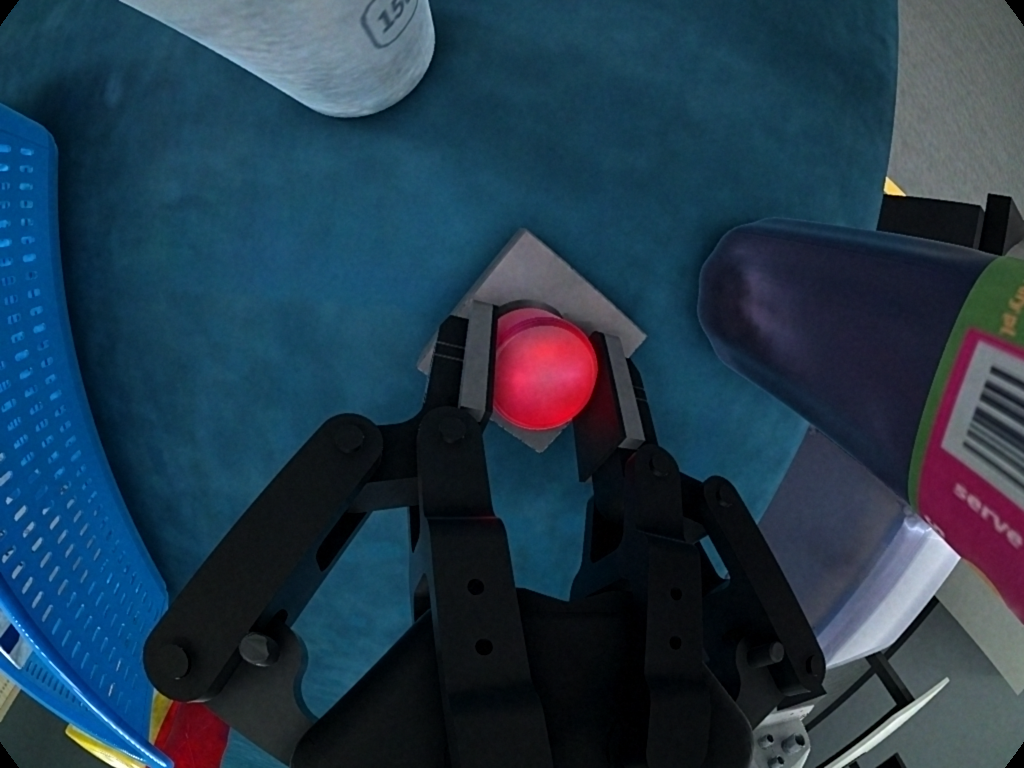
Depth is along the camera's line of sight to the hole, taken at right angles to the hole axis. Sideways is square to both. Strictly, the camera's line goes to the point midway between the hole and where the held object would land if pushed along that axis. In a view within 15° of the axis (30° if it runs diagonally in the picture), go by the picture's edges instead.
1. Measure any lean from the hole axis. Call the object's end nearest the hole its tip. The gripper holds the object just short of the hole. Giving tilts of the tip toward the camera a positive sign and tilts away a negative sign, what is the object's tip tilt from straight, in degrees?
-2.7°
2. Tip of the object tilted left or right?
Left
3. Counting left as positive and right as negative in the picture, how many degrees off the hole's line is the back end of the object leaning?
-6.5°
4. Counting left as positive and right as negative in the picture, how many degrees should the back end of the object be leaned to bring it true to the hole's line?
6.5°
